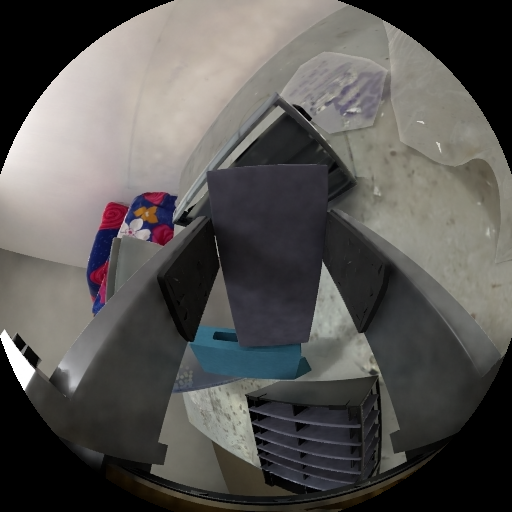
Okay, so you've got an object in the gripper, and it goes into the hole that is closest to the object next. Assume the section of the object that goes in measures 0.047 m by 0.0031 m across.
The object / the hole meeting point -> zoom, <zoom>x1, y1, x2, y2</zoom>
<zoom>140, 190, 420, 470</zoom>
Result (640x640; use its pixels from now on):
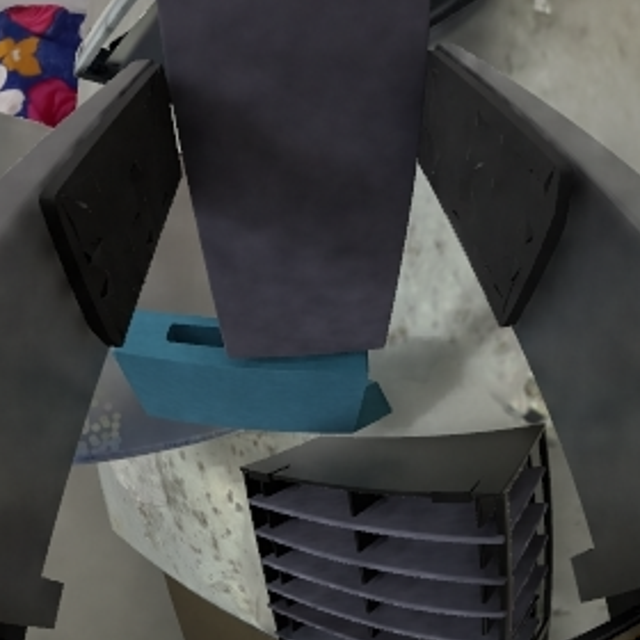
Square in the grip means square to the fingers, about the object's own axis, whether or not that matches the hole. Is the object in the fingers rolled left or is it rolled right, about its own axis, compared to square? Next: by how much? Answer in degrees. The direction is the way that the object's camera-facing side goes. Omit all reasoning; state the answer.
right, 1°
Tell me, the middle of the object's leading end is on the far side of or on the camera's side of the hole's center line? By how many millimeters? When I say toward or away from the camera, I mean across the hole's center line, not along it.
camera's side, 9 mm
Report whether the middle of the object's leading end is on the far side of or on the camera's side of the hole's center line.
camera's side
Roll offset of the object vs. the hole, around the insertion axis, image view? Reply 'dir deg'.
ccw 6
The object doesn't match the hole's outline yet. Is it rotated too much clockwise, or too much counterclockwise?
It's rotated too much counterclockwise.
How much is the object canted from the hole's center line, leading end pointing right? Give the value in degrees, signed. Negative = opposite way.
+1
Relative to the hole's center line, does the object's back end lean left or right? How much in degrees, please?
left, 1°
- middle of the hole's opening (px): x=246, y=338
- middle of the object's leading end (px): x=306, y=353
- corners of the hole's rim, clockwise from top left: x=171, y=321, x=329, y=331, x=329, y=352, x=164, y=341
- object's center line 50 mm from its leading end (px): x=304, y=225
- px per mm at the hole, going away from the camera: 2.5
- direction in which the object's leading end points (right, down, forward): [0.07, 0.87, 0.49]
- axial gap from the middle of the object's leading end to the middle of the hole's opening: 3 mm
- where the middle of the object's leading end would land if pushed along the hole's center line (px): x=306, y=358
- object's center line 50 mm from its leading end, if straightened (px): x=308, y=222
